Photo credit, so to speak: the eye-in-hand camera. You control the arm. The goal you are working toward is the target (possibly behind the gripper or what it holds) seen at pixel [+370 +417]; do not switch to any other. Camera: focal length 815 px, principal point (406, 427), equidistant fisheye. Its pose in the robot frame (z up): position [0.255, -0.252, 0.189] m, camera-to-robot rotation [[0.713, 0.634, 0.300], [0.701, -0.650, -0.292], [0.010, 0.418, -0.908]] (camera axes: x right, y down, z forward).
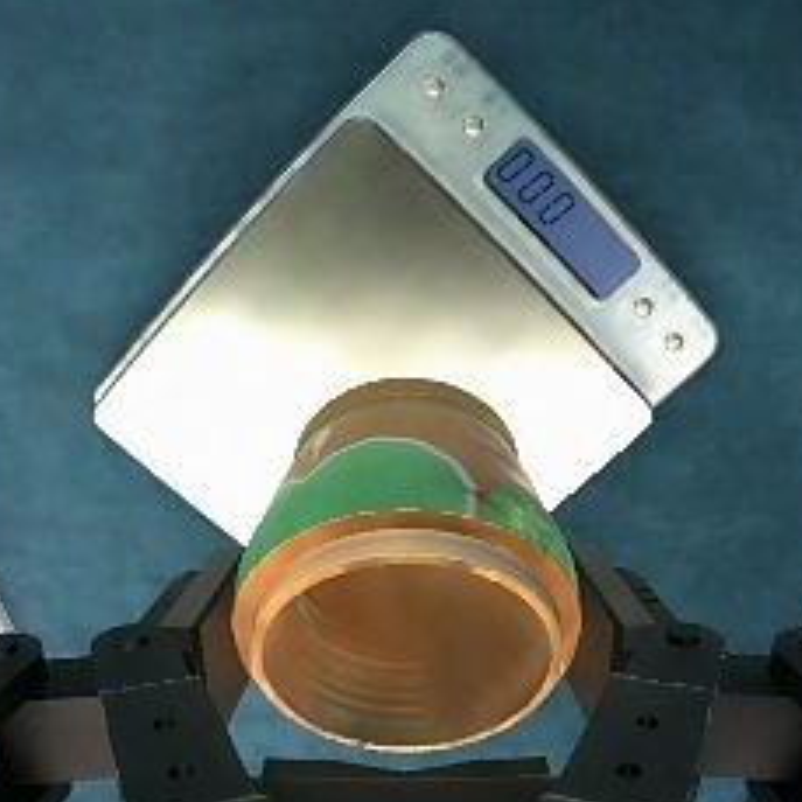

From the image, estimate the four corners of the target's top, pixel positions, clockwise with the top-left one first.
(358, 105), (664, 417), (380, 651), (82, 417)
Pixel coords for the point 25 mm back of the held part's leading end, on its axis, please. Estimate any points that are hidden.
(406, 556)
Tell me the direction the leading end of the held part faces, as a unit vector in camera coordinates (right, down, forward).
[0.00, -0.56, 0.83]
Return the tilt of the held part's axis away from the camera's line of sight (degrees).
37.7
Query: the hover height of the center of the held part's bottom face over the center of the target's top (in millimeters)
20
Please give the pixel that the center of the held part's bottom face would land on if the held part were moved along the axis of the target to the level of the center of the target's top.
(405, 433)
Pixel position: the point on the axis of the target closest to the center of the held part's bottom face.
(367, 456)
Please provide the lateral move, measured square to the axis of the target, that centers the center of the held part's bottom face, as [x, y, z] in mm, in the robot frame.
[-8.6, -2.7, 0.0]
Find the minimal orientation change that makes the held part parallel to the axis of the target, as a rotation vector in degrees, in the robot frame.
[-7, -7, 0]
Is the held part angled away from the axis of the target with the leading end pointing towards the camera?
Yes
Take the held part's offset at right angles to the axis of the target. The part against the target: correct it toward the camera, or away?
toward the camera
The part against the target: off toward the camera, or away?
away
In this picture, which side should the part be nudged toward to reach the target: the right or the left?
It should be nudged toward the left.
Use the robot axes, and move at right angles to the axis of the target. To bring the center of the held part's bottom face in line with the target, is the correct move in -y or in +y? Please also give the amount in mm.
3 mm -y
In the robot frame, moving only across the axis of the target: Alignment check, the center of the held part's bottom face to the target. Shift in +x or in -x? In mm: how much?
9 mm -x
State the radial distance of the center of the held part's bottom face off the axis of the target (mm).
9
